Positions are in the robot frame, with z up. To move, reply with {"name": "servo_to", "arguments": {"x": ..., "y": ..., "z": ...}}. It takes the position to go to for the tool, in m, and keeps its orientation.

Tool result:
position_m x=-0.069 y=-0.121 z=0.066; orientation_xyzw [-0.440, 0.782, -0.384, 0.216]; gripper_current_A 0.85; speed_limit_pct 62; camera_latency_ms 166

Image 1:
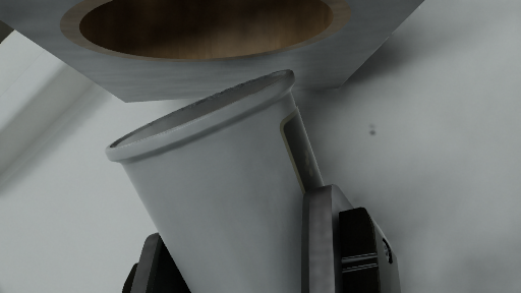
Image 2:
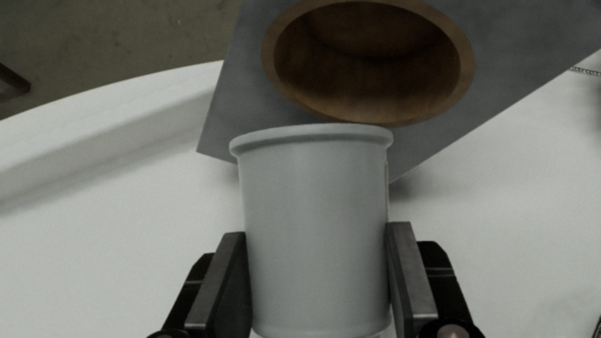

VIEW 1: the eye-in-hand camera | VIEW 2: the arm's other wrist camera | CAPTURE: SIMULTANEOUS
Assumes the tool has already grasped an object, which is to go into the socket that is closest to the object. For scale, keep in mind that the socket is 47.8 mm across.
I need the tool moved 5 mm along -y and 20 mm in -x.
{"name": "servo_to", "arguments": {"x": -0.089, "y": -0.126, "z": 0.066}}
